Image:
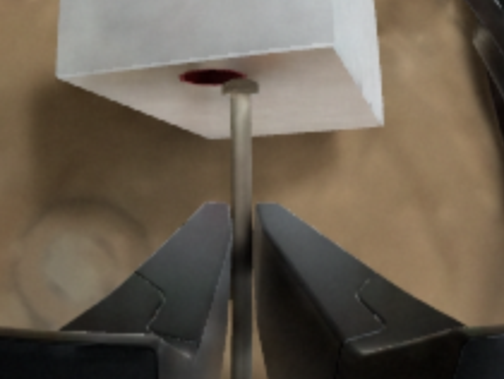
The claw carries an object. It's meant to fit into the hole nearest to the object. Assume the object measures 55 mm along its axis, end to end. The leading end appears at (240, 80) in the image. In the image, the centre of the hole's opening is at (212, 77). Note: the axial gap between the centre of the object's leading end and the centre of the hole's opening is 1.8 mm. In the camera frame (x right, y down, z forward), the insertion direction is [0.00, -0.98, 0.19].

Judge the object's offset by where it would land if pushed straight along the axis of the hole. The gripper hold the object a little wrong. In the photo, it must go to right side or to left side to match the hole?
Left side
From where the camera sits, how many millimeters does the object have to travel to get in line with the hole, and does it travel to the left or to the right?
5.0 mm, to the left
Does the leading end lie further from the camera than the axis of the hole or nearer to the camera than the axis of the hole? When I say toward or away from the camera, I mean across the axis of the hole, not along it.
nearer
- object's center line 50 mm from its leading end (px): (241, 360)
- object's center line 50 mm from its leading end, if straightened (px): (242, 360)
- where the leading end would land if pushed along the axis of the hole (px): (239, 70)
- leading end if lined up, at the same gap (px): (213, 87)
